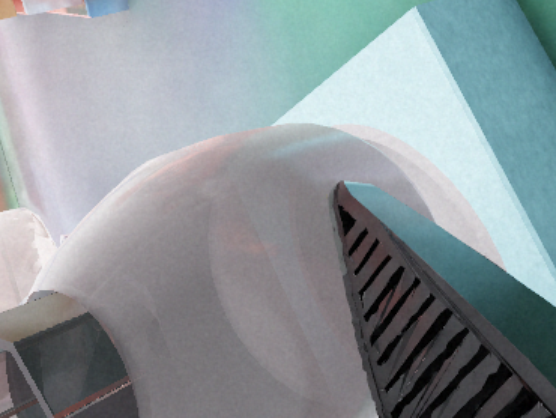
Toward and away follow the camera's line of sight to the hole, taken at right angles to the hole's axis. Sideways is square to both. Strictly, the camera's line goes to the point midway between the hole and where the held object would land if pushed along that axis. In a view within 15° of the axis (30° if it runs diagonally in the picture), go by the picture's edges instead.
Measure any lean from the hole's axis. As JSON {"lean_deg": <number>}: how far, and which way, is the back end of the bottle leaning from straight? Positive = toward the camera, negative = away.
{"lean_deg": 22.5}

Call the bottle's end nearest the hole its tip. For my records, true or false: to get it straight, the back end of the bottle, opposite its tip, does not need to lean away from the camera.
False

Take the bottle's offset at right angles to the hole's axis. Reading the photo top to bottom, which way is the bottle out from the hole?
Toward the top

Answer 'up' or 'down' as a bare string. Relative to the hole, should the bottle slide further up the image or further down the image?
down
